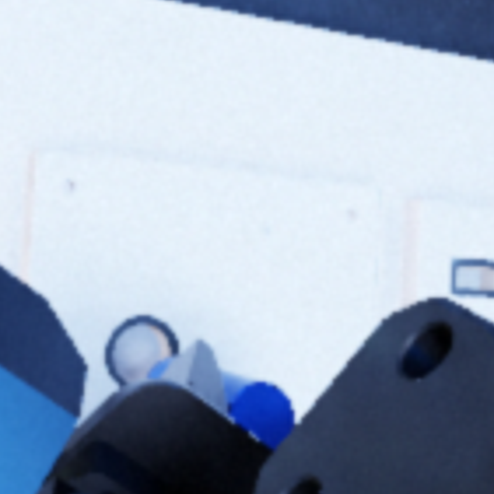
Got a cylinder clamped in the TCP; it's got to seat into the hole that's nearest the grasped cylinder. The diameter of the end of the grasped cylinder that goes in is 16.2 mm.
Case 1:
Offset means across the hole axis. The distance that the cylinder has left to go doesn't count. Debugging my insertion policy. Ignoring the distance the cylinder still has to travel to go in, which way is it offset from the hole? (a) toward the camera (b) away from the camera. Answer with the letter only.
b
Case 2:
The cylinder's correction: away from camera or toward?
Toward the camera.
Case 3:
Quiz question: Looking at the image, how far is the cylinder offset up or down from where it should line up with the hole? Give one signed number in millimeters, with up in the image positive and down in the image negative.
-6.4 mm
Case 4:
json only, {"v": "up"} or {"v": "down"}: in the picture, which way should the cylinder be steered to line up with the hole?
{"v": "up"}
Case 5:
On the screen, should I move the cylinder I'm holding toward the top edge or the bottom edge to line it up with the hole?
top
